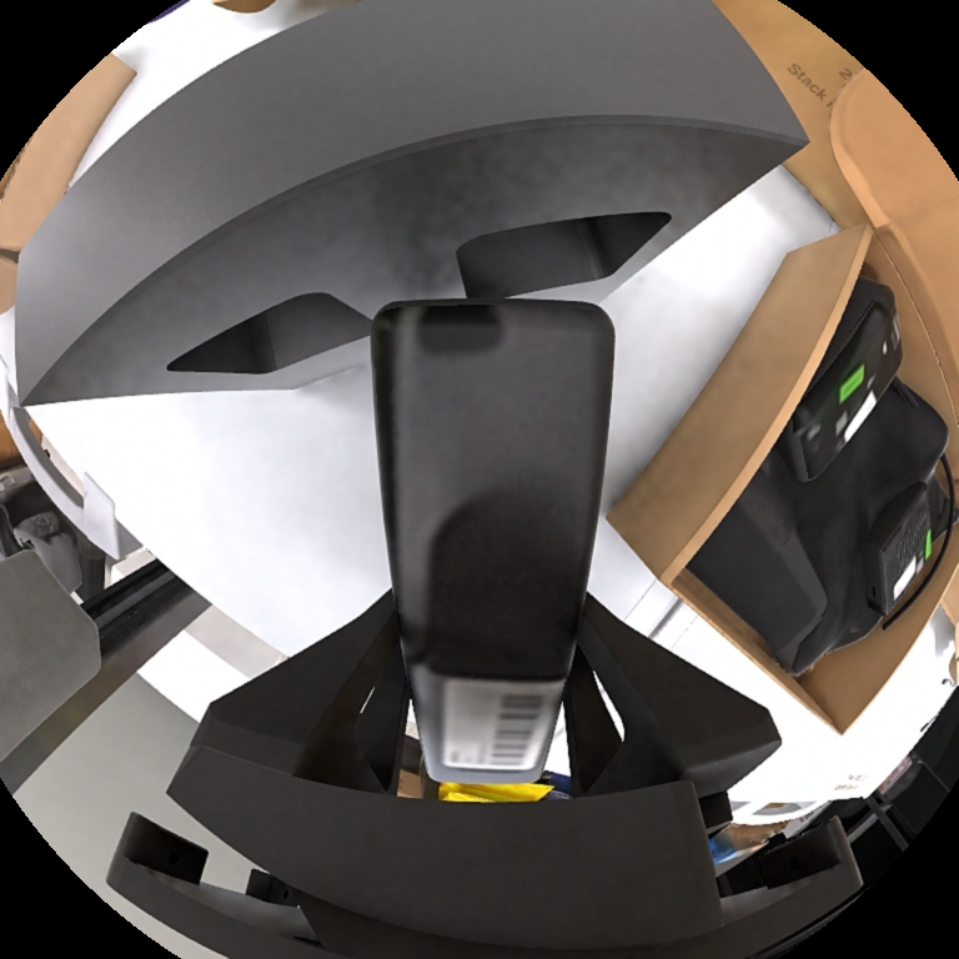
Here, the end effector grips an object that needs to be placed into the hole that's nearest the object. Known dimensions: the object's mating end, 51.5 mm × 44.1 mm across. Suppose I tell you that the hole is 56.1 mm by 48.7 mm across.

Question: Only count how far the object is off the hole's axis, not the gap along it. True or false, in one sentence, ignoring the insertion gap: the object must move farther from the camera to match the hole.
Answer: True, it must move farther from the camera.
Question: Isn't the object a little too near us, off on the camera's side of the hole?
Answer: Yes
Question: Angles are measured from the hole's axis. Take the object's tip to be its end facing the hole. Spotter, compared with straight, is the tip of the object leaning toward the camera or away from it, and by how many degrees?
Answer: Toward the camera, 7°
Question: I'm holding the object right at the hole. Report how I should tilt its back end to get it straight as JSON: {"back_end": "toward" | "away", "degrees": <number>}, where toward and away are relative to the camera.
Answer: {"back_end": "toward", "degrees": 7}
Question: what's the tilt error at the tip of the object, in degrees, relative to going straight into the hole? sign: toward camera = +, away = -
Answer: +7°
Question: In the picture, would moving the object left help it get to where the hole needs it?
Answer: No
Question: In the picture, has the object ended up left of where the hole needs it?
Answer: Yes
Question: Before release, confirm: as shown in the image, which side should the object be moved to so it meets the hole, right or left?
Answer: Right
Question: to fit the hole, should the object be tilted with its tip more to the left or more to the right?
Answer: left
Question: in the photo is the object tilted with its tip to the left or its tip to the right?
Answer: right
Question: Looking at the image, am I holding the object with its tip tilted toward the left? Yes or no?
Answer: No
